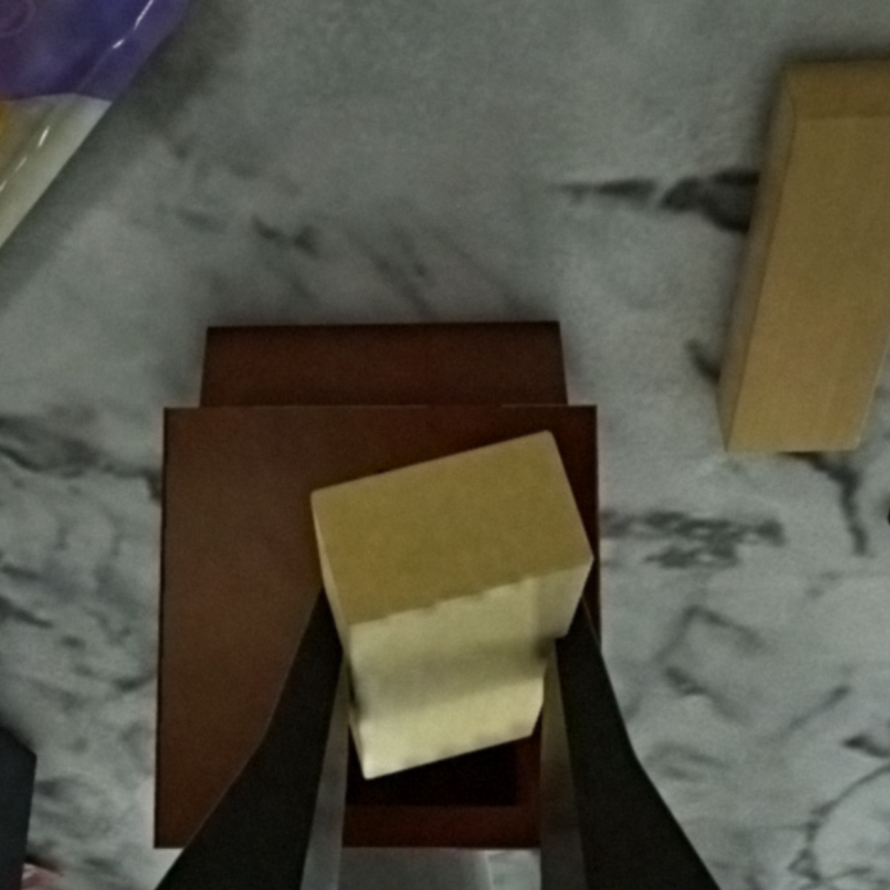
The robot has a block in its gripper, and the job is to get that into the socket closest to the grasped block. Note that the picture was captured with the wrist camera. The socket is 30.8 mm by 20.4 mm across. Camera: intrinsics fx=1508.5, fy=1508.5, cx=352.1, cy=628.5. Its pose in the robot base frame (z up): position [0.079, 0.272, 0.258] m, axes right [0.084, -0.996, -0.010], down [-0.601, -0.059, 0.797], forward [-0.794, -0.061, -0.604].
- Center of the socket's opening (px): (425,736)
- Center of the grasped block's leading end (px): (435,710)
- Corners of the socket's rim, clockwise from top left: (322,667), (528,668), (530,805), (320,804)
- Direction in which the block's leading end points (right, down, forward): [0.03, 0.30, 0.95]

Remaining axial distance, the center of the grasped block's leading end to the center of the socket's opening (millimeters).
Can't tell exactly when looking along the axis: roughly 0 to 16 mm. A side view would help.
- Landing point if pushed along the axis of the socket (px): (434,713)

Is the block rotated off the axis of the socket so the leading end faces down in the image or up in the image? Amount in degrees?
9° down

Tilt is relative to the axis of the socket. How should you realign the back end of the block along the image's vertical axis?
Tilt it down

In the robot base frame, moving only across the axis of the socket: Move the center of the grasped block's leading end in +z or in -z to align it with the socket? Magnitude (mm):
3 mm +z

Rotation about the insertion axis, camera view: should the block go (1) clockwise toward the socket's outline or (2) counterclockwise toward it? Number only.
1

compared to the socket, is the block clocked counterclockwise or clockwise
counterclockwise

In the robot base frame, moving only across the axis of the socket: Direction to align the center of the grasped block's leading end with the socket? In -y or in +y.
+y

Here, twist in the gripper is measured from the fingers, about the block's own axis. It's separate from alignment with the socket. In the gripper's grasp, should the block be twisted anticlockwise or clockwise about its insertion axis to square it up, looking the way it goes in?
Clockwise

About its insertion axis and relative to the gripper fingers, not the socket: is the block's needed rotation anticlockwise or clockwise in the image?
clockwise

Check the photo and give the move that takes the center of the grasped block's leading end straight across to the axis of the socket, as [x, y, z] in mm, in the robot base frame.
[-1.8, 1.3, 2.9]

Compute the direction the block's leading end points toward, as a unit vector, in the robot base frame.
[-0.93, -0.11, -0.34]

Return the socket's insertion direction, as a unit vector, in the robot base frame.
[-0.87, -0.11, -0.48]

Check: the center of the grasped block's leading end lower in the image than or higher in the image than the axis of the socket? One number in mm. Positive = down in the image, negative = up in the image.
-3

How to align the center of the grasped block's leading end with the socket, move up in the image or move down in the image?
Down
